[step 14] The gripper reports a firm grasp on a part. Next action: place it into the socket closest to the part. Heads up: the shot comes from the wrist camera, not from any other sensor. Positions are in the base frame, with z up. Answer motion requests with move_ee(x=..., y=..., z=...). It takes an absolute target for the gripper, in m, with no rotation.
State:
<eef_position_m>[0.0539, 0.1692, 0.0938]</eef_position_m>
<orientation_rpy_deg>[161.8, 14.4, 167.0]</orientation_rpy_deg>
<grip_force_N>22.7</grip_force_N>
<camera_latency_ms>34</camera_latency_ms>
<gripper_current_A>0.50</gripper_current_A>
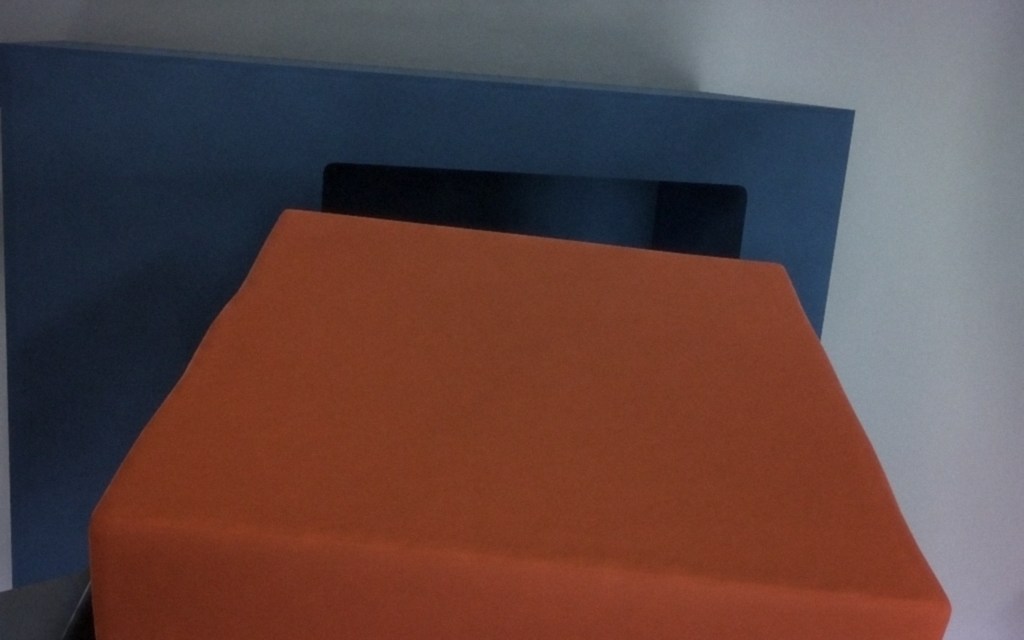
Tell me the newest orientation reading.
[161.8, 14.4, 167.0]
